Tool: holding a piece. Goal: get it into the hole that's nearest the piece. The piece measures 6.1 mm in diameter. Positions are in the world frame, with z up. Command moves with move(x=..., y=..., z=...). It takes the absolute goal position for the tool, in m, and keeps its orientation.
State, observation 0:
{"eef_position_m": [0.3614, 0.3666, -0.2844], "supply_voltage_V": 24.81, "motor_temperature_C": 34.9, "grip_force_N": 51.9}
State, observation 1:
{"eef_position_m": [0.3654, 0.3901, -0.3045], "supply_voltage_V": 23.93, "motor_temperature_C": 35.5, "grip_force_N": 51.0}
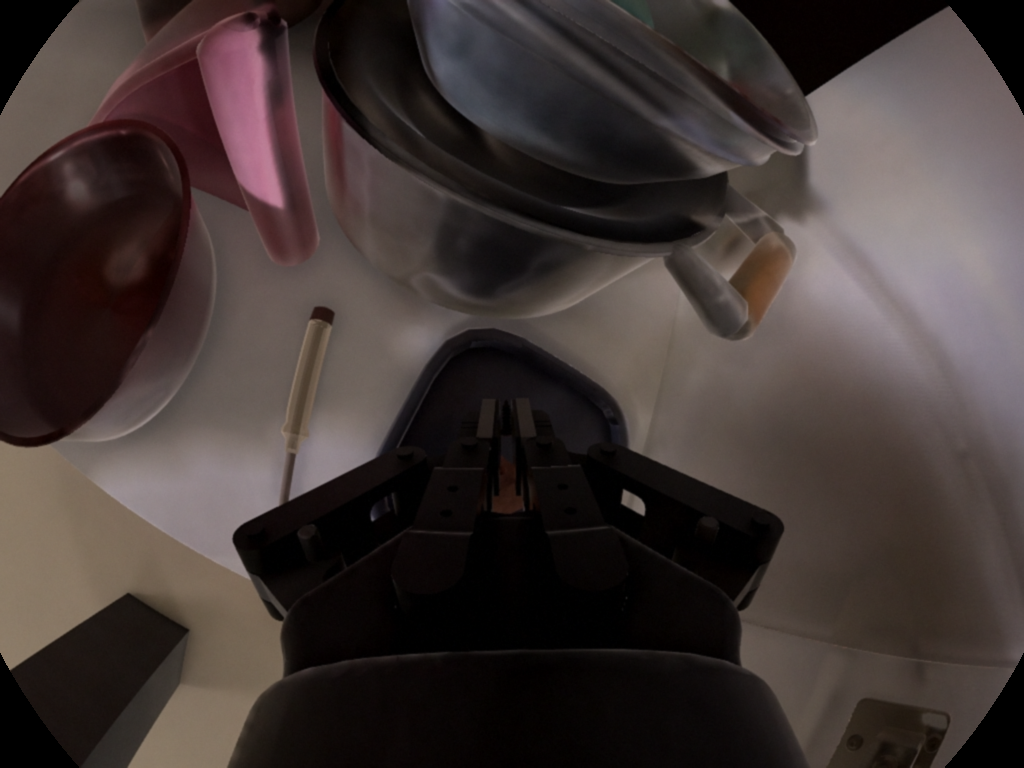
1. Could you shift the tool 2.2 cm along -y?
move(x=0.3654, y=0.3681, z=-0.3045)
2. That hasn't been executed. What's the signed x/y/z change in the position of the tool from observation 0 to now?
[0.0040, 0.0235, -0.0201]
